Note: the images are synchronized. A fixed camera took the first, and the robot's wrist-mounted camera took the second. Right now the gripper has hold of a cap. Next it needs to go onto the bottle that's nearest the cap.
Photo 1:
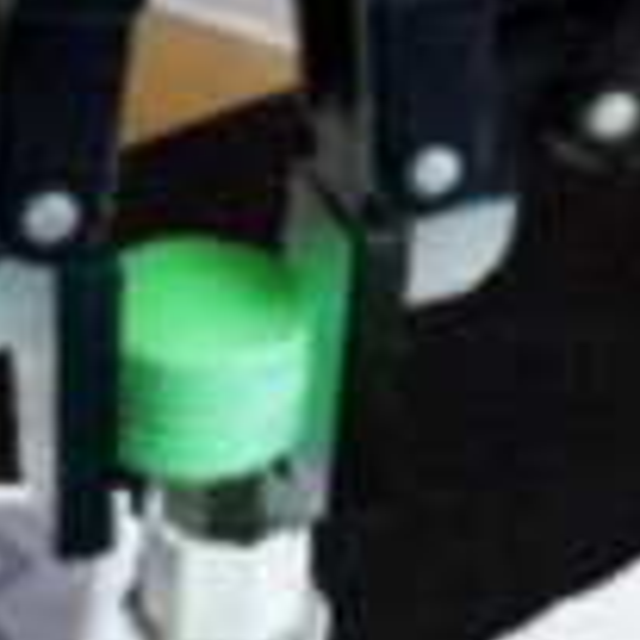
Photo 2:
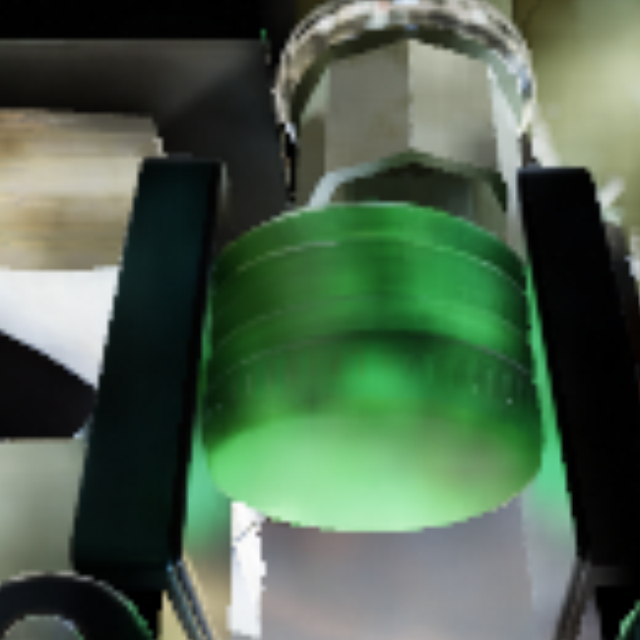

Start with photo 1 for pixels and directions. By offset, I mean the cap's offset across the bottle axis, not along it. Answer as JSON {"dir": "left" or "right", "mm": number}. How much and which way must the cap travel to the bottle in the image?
{"dir": "right", "mm": 5}
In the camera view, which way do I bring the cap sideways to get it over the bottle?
To the right
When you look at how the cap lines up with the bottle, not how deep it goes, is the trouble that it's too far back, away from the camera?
Yes
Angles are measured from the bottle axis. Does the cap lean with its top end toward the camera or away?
toward
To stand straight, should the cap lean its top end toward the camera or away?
away
